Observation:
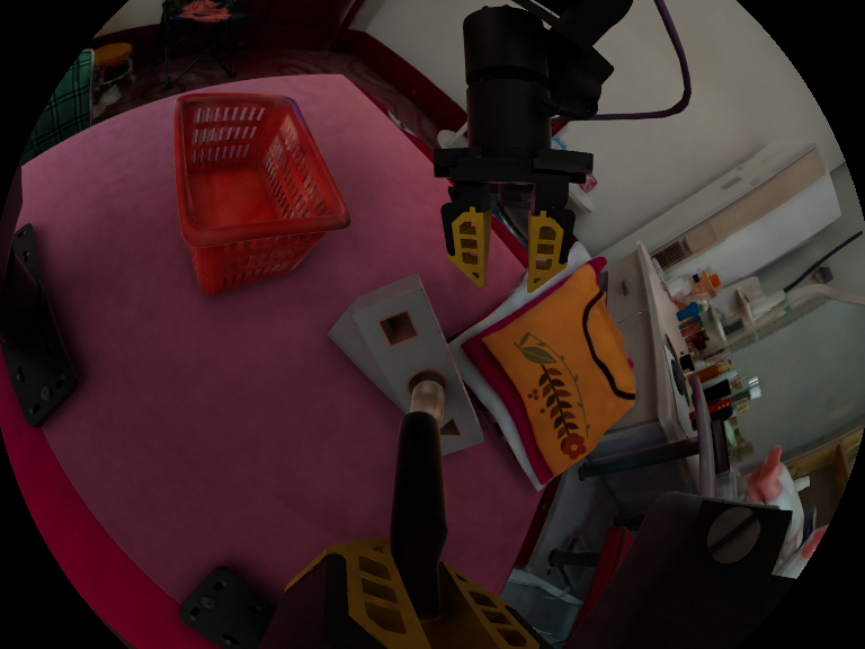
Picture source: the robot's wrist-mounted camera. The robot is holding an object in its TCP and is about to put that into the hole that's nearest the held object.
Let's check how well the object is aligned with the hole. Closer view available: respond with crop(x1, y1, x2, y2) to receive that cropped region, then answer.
crop(360, 310, 510, 460)
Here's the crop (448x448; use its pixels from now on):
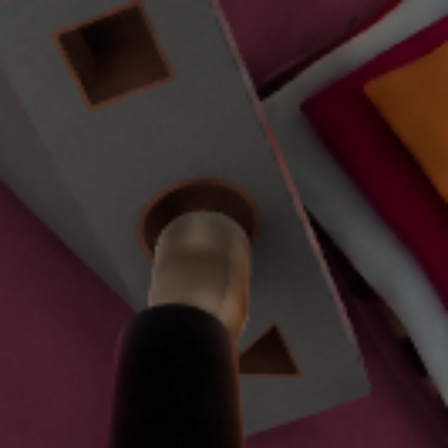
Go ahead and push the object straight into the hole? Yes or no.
No. Swing the object's rear end 4° right and 12° away from the camera, pivoting on its leading end. Then push it straight in.
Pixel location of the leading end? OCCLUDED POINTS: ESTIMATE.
[202, 249]
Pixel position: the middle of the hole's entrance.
[198, 228]
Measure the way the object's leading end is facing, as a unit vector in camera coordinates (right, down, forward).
[-0.02, -0.26, 0.96]
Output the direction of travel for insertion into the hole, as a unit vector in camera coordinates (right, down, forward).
[-0.10, -0.44, 0.89]
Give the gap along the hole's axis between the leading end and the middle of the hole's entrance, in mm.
8.3
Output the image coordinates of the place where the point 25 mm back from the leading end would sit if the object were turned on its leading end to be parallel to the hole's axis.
[212, 317]
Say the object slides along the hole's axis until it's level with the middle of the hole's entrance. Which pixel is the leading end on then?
[199, 228]
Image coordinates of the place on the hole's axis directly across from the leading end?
[201, 248]
